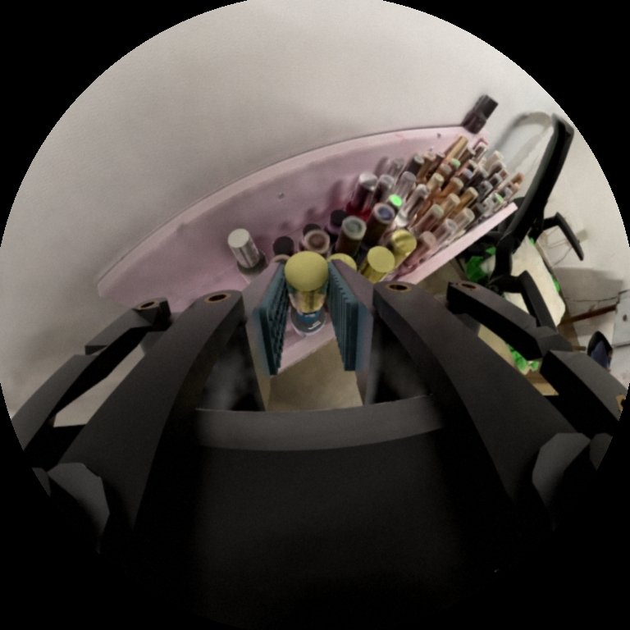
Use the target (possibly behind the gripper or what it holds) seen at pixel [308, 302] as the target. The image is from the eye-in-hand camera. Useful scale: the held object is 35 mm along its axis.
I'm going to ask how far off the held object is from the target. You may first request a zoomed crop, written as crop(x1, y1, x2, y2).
crop(250, 240, 350, 340)
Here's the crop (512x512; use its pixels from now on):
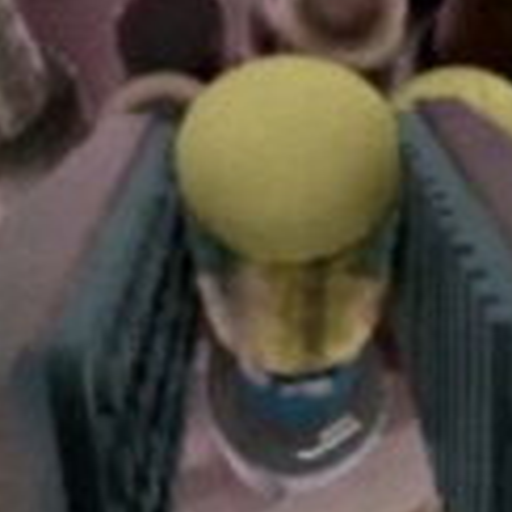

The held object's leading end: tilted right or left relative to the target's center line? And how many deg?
Right, 1.0°

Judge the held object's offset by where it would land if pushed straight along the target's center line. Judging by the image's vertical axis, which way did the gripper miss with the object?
Up

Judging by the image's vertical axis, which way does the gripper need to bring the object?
Down

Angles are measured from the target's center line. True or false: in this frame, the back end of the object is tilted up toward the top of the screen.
True

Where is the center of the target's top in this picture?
(297, 320)

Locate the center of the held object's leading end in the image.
(293, 287)

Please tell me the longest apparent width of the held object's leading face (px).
180 px

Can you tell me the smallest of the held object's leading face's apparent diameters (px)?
170 px

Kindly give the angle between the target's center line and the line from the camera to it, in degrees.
14.2°

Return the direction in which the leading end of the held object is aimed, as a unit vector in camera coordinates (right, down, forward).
[-0.02, 0.25, 0.97]

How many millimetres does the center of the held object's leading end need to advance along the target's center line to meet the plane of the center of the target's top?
Hard to tell when looking along the axis: about 0 to 11 mm. A side view would settle it.

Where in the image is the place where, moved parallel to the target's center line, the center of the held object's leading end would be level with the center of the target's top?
(293, 298)

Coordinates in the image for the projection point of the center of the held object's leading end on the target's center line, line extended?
(297, 309)
